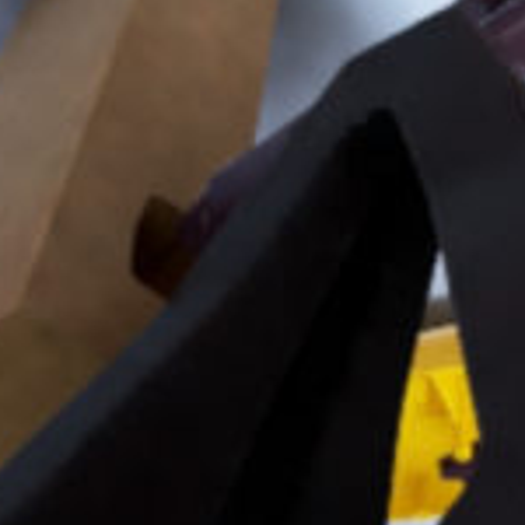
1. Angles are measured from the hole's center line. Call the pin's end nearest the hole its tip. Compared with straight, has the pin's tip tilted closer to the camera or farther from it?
Closer to the camera.

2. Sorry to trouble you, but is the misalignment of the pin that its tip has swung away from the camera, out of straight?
No

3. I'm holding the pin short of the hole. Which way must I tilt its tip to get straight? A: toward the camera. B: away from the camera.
B

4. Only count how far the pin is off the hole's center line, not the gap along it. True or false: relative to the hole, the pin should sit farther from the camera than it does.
True

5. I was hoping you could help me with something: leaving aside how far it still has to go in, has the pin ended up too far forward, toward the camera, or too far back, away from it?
forward

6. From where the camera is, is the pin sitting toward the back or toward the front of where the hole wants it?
front
